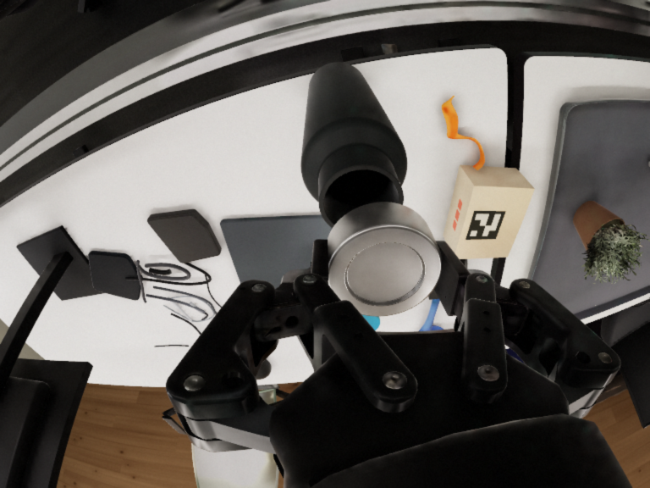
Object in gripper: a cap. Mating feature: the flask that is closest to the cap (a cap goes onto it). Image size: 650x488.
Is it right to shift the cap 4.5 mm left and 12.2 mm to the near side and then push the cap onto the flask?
Not yet. Tilt the cap's rear end 6.8° to the far side, pivoting on its leading end. Then make that move, and slide it straight on.
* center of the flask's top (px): (361, 203)
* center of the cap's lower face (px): (379, 249)
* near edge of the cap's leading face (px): (370, 202)
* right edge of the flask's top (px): (404, 194)
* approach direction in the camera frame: [-0.02, -0.65, 0.76]
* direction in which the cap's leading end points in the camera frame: [0.00, -0.56, 0.83]
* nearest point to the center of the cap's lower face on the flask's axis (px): (367, 233)
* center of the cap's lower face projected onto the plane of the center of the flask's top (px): (372, 218)
